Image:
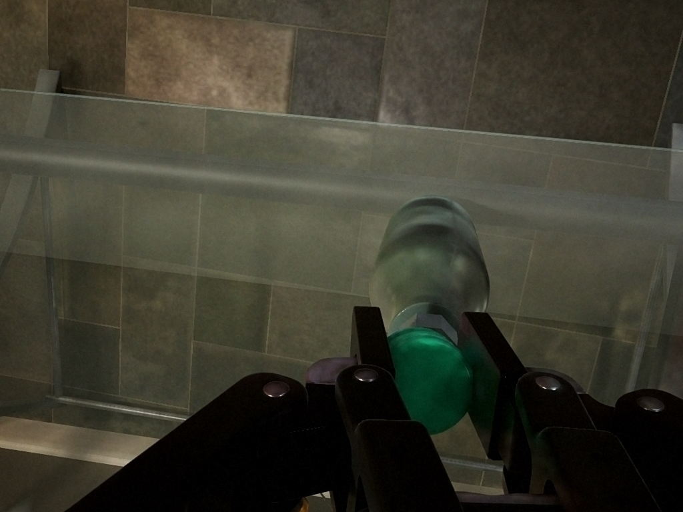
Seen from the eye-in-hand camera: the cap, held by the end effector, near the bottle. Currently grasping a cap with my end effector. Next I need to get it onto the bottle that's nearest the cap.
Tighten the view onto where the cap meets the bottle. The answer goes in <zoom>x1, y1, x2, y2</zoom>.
<zoom>290, 250, 500, 460</zoom>
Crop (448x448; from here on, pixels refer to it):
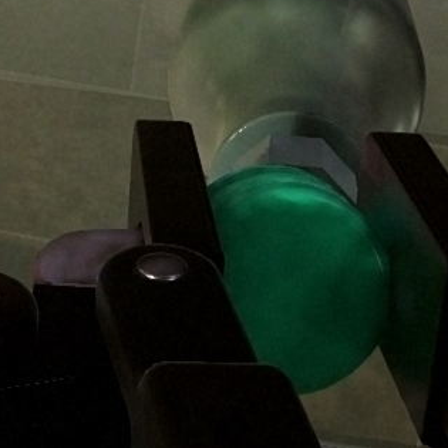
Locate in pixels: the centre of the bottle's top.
(290, 226)
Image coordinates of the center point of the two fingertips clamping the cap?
(271, 191)
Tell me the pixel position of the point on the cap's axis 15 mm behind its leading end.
(290, 294)
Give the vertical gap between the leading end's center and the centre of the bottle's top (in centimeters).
2.12 cm
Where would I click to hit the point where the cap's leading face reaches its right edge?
(363, 262)
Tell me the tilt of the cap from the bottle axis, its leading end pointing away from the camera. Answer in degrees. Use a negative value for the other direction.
11
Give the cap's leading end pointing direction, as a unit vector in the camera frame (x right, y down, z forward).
[-0.07, -0.08, 0.99]
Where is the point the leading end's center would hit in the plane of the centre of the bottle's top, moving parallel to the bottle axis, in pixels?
(270, 196)
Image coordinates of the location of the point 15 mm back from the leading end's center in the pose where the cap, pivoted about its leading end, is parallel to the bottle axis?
(262, 316)
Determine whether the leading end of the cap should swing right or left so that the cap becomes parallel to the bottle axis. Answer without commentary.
Right
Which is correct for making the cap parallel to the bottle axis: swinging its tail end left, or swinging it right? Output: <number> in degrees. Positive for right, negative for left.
-12
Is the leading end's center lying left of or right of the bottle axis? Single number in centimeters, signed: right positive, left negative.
-0.30
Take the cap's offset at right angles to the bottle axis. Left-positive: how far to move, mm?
-3.0 mm
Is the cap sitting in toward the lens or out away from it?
in
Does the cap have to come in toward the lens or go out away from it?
out
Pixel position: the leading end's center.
(266, 260)
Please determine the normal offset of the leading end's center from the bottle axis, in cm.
0.54 cm
